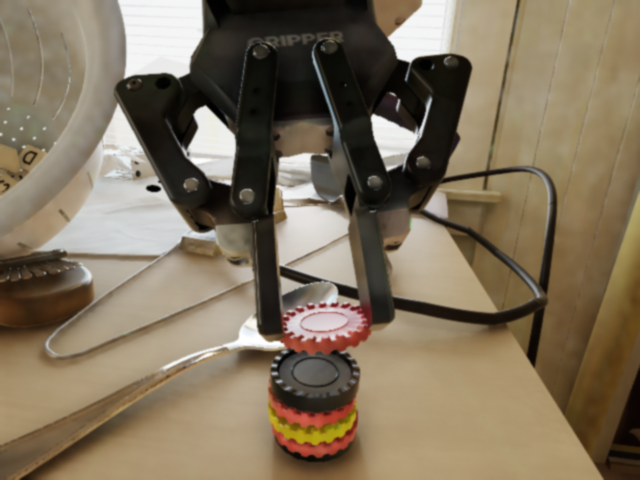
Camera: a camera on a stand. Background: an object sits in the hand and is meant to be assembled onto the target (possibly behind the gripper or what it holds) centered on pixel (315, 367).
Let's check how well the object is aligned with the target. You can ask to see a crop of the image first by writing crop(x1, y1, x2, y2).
crop(240, 250, 450, 460)
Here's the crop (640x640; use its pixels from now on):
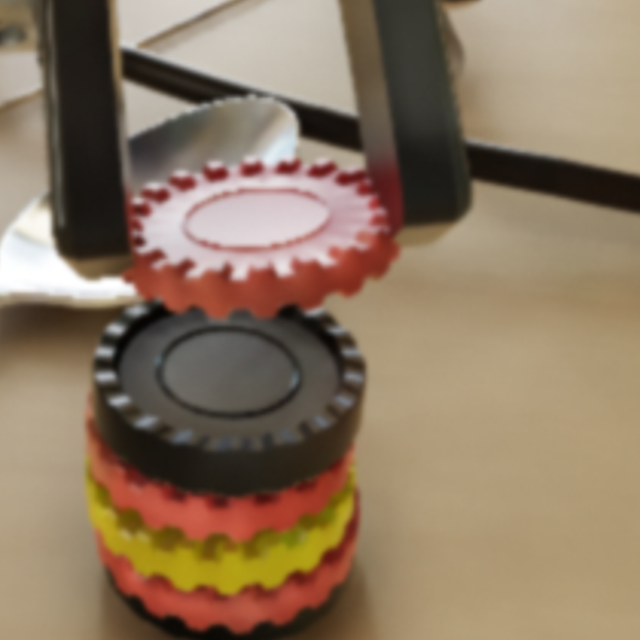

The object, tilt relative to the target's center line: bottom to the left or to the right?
Right

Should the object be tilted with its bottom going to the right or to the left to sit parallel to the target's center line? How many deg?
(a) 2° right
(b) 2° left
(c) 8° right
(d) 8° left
d

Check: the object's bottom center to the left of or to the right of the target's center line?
Right

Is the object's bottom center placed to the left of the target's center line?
No

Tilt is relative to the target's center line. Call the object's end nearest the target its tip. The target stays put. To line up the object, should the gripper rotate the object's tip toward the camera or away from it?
Rotate the tip 6° away from the camera.

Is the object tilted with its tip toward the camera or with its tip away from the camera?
It's tilted 6° with its tip toward the camera.

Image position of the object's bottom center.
(259, 250)

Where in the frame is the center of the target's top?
(229, 357)

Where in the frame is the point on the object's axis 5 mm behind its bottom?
(255, 209)

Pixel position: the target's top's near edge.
(223, 452)

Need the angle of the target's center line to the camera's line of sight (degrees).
54°

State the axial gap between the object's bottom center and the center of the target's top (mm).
14.3 mm

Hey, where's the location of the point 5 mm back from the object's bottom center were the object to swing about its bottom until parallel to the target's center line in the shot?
(261, 211)
